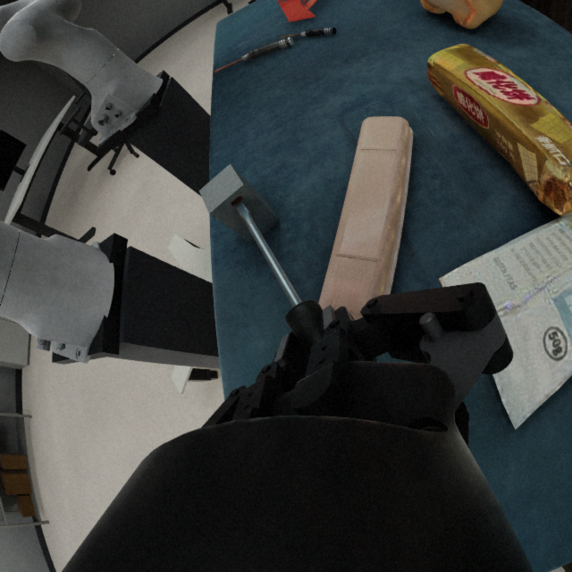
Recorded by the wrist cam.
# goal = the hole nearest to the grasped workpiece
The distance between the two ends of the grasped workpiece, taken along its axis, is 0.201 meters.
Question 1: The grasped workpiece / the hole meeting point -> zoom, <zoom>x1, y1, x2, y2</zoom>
<zoom>190, 150, 290, 250</zoom>
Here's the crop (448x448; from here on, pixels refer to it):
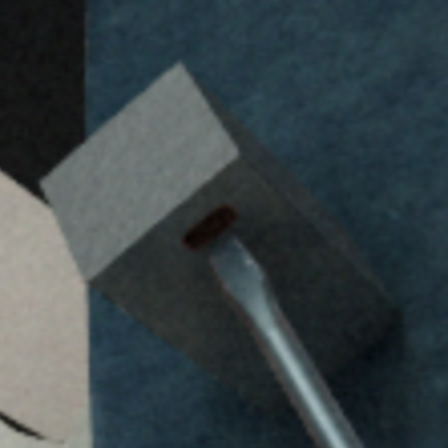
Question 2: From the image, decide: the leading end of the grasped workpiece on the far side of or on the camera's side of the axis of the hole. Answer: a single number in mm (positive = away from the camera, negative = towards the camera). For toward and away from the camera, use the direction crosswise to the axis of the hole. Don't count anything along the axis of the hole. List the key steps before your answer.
Leading end at (221, 245), hole at (209, 227)
Gap along the axis ≈ 2.8 mm
Pushed straight in, it lands at (215, 235)
Its miss has a component of 10.1 px away from the camera
Scale that way ≈ 4.05 px/mm
Offset = 10.1 / 4.05 = 2.5 mm
Answer: 2.5
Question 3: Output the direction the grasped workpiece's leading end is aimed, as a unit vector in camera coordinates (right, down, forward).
[-0.45, -0.76, 0.47]
